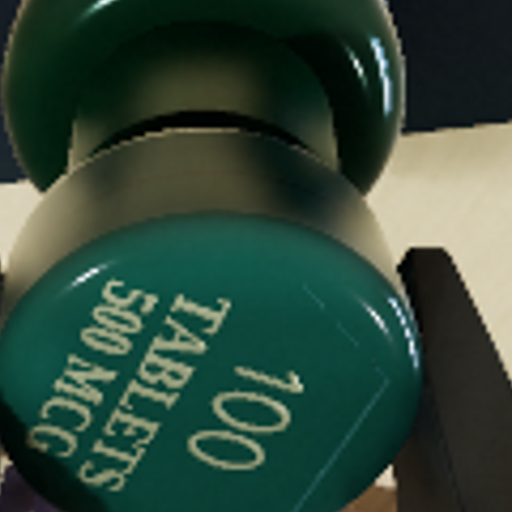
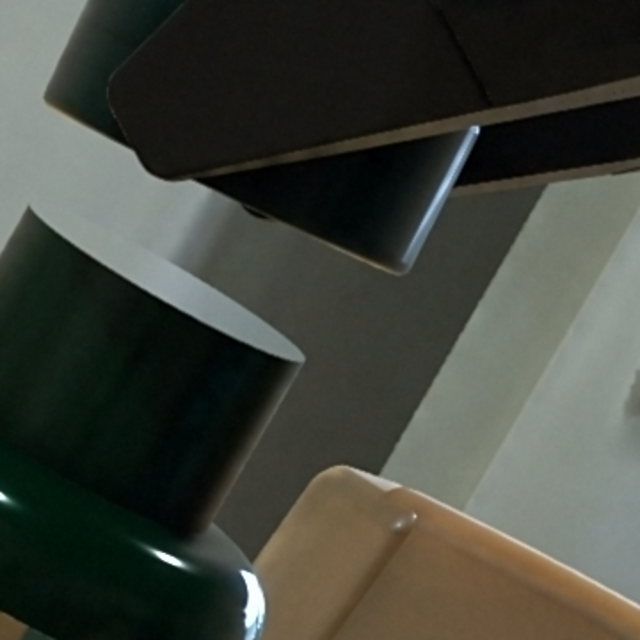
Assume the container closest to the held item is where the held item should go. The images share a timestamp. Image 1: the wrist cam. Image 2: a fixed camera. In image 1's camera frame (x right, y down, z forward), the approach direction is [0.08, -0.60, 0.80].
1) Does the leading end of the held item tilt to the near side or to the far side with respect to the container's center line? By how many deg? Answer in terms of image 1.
far side, 5 degrees

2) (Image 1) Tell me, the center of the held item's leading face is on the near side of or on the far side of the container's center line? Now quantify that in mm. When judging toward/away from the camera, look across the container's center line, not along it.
far side, 0.3 mm

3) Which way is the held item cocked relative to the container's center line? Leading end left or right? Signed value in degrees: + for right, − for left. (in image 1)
-3
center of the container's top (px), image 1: (202, 232)
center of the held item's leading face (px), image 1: (199, 297)
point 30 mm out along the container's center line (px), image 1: (200, 436)
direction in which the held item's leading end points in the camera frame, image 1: [0.03, -0.53, 0.85]
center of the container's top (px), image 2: (167, 281)
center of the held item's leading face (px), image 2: (222, 190)
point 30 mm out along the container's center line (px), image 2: (320, 14)
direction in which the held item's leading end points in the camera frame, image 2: [-0.44, 0.90, 0.03]
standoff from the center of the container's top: 10.4 mm
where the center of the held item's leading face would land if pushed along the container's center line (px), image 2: (169, 282)
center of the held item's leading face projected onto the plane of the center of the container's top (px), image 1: (200, 234)
